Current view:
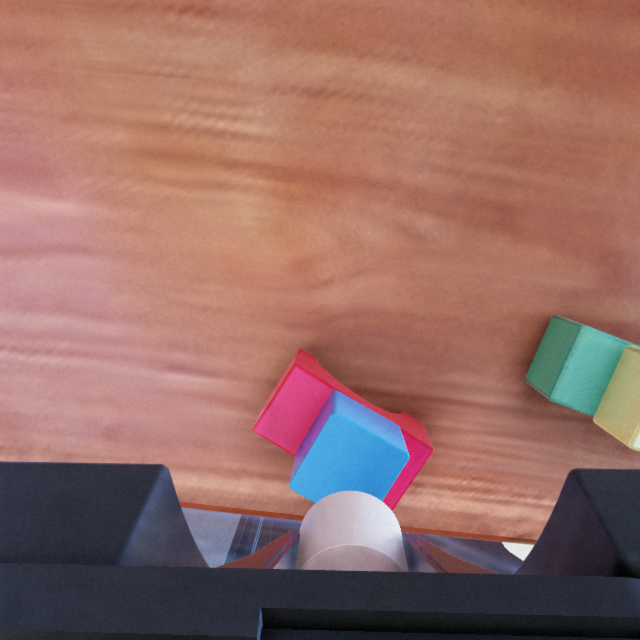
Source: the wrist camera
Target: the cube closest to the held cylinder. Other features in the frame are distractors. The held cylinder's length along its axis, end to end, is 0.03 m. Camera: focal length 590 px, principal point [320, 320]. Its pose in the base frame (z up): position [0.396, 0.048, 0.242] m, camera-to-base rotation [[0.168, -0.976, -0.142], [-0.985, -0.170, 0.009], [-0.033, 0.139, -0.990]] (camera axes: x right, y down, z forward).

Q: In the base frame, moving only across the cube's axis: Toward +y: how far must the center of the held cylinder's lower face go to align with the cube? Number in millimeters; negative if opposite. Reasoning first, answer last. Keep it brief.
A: Move to the right ≈ 0.3 mm, along [0.21, -0.98, 0.00]
Move away from the viewer ≈ -9.1 mm, along [-0.98, -0.21, 0.00]
y: 0.3 × -0.98 + -9.1 × -0.21 = 1.6 mm
=> +1.6
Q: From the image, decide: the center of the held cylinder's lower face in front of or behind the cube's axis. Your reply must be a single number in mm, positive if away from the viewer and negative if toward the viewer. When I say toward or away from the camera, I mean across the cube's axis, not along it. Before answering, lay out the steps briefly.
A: Leading end at [350, 538], cube at [348, 471]
Gap along the axis ≈ 25.5 mm
Pushed straight on, it lands at [348, 498]
Its miss has a component of 27.0 px away from the viewer
Scale that way ≈ 2.97 px/mm
Offset = 27.0 / 2.97 = 9.1 mm
=> +9.1
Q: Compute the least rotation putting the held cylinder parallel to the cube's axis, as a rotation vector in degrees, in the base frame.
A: [0, -1, 0]
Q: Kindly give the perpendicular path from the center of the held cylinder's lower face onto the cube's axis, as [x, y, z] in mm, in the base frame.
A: [9.0, 1.6, 0.0]
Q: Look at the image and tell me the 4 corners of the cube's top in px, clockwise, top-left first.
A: [332, 410], [411, 455], [364, 531], [286, 488]
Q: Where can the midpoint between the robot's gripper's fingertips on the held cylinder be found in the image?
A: [346, 545]
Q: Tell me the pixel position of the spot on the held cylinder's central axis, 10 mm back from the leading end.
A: [350, 557]
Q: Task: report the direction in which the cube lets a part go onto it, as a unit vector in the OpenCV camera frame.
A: [0.03, -0.14, 0.99]
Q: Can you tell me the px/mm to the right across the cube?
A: 3.1
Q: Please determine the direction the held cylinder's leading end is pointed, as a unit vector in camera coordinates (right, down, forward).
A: [0.04, -0.13, 0.99]
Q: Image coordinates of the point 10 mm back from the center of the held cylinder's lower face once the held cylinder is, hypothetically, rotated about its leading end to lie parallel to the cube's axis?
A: [350, 558]
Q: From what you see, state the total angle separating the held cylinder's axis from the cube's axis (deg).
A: 1 degree
